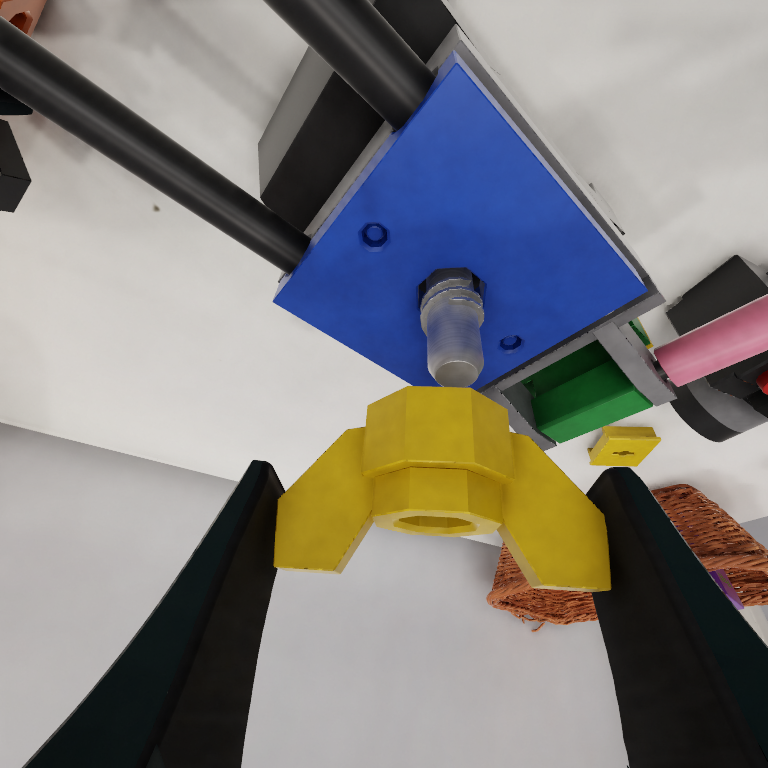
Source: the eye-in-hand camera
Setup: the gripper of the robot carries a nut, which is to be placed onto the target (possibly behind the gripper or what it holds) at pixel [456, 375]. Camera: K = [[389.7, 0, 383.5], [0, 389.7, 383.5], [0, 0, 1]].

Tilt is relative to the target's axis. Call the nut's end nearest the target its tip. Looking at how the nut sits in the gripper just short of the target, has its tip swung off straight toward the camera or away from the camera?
Its tip has swung 9.0° toward the camera.

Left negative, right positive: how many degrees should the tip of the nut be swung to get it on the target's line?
-1.8°

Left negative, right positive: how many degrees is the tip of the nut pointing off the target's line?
1.8°

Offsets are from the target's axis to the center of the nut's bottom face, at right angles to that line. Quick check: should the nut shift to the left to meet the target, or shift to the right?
It should shift to the right.
